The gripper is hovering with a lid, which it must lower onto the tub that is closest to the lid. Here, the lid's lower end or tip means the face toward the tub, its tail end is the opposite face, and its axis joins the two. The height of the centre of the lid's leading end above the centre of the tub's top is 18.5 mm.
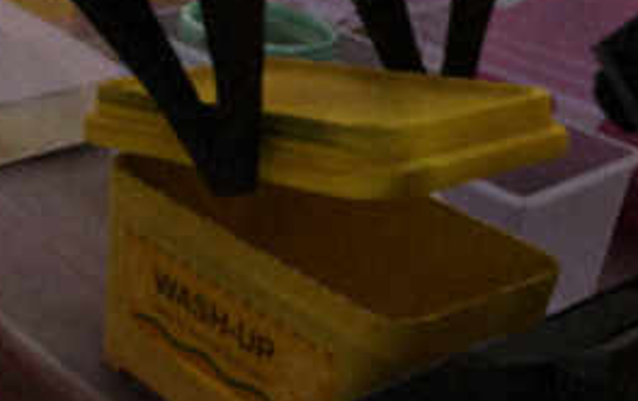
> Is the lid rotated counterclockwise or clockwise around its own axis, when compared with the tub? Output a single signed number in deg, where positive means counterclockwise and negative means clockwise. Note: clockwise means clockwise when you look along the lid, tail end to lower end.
-0.8

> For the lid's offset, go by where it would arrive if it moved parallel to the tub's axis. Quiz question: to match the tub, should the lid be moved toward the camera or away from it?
Toward it

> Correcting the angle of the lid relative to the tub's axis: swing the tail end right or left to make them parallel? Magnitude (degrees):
10.8 degrees right

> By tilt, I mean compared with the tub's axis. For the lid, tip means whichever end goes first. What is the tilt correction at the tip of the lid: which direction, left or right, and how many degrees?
Left, 10.8°

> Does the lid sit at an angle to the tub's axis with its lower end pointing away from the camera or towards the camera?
towards

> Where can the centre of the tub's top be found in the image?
(328, 209)

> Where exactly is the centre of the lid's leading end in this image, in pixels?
(314, 144)

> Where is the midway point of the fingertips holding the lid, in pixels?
(348, 167)

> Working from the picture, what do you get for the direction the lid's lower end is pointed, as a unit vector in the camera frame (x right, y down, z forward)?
[0.02, 0.98, 0.19]

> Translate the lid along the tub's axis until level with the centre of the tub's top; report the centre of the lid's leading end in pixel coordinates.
(304, 201)

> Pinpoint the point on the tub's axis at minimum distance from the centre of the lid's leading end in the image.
(338, 152)
